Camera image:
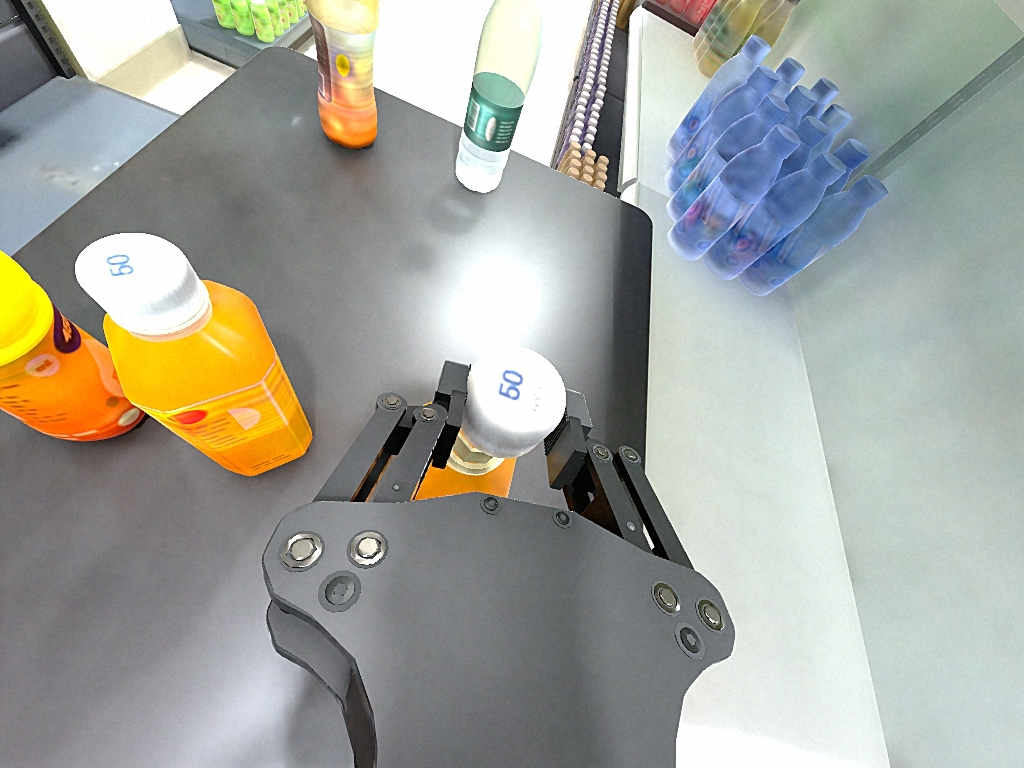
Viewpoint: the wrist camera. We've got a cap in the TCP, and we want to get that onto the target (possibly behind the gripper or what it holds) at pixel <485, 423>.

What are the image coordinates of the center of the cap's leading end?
(502, 413)
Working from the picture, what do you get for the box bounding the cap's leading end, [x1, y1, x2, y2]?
[456, 373, 544, 458]
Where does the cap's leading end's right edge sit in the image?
(545, 418)
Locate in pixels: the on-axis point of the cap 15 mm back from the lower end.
(514, 395)
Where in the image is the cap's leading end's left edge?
(456, 408)
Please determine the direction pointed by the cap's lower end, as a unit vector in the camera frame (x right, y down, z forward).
[-0.30, 0.44, 0.85]
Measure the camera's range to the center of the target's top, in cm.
16.1 cm
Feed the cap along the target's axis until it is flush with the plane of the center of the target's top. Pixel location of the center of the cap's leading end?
(483, 436)
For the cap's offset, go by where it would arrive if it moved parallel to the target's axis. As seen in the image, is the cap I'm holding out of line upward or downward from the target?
downward
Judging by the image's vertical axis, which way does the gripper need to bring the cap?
Up
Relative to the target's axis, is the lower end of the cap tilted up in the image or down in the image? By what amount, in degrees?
1° down
